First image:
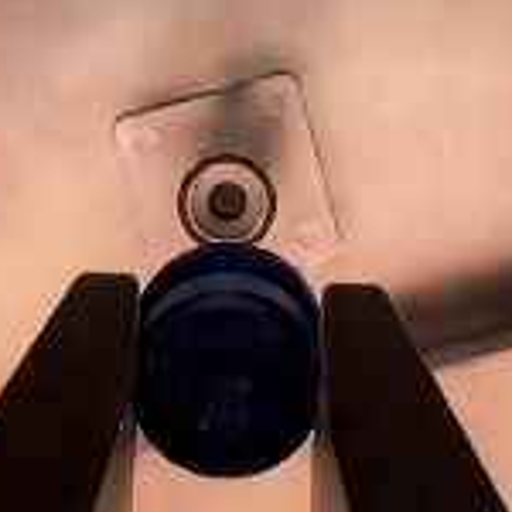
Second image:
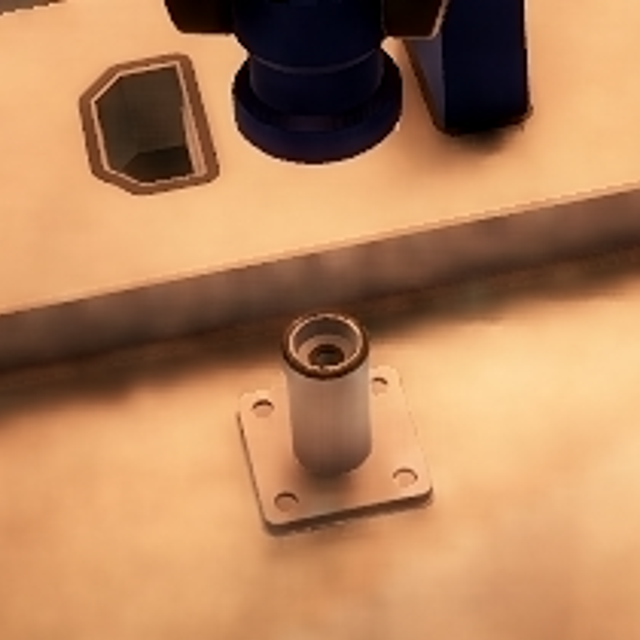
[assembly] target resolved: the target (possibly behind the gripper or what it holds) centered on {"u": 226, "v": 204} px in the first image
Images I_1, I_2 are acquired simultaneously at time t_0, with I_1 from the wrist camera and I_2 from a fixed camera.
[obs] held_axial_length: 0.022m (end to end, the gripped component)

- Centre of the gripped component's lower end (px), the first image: (228, 335)
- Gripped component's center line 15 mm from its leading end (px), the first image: (226, 387)
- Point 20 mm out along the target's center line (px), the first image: (225, 231)
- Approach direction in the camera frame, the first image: [0.00, -0.17, 0.98]
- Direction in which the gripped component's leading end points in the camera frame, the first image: [0.01, -0.24, 0.97]
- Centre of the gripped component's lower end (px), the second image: (318, 113)
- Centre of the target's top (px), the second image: (325, 341)
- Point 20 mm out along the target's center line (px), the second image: (314, 178)
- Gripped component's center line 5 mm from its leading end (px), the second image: (315, 61)
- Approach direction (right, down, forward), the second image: [0.07, 0.50, 0.86]
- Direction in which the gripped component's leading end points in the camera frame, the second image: [0.06, 0.56, 0.83]
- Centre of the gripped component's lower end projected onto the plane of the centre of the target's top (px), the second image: (328, 280)
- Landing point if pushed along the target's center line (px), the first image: (228, 296)

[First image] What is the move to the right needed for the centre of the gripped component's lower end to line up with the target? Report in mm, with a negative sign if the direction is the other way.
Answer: -0.2

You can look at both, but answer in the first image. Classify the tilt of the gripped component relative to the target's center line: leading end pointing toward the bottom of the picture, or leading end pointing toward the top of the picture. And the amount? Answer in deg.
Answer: 4° up

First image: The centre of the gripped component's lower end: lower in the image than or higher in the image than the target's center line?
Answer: Lower

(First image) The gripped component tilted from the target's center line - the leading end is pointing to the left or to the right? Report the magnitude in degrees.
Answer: 0°
